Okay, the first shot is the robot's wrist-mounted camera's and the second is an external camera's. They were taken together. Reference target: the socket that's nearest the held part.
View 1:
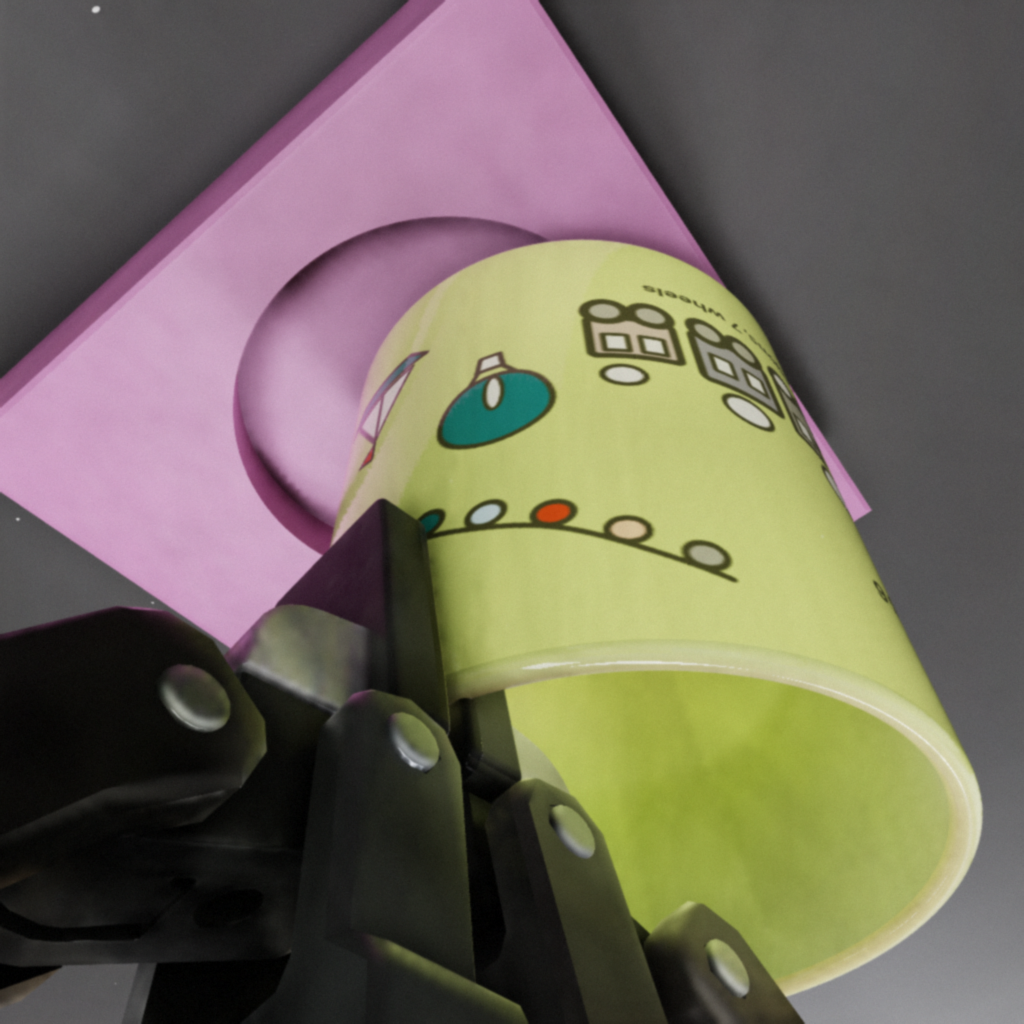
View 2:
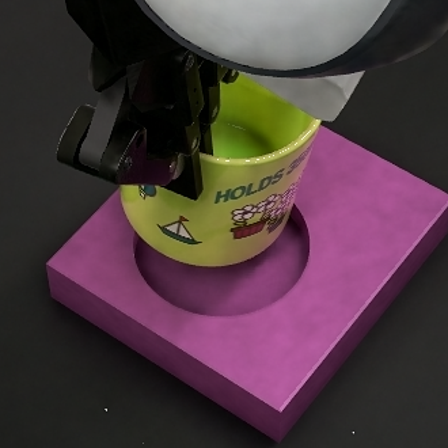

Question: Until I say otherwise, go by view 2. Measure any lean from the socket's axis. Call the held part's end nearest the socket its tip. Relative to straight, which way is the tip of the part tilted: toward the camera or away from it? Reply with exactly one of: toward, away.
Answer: away
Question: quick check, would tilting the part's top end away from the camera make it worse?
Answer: no
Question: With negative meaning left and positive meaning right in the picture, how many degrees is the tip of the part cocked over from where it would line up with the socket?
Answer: -7.1°
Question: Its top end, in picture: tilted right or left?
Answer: right
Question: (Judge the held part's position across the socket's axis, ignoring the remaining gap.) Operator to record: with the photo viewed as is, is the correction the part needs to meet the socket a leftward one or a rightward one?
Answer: Rightward
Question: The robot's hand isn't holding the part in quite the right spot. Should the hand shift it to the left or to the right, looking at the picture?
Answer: It should shift it to the right.
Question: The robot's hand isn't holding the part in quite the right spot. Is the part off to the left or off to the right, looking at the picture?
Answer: It's off to the left.
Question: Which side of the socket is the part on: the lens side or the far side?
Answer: the far side
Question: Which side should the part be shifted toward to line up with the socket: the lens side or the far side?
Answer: the lens side
